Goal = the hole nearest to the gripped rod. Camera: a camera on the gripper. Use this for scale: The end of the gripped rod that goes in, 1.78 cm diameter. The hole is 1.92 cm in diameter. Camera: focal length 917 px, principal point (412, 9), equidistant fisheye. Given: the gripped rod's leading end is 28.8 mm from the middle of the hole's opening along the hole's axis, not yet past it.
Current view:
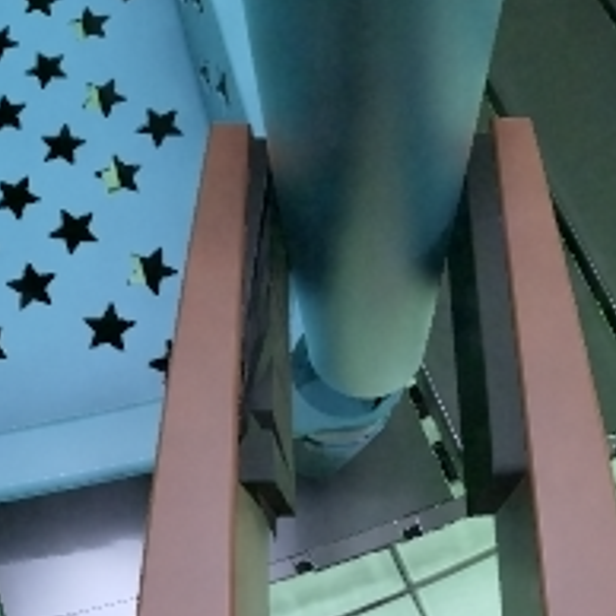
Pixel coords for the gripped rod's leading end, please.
(366, 346)
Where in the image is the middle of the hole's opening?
(344, 366)
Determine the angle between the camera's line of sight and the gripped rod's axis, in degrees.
20
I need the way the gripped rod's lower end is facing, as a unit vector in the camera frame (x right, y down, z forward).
[-0.05, 0.65, 0.76]
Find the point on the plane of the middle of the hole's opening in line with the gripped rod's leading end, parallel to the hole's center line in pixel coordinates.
(345, 396)
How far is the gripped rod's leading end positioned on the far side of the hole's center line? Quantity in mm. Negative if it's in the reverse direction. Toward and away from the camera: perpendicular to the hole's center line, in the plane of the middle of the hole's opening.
-5
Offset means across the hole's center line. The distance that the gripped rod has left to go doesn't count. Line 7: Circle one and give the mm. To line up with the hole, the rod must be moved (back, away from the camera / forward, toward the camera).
Back, away from the camera, 5 mm
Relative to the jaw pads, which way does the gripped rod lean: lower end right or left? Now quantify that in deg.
1° left
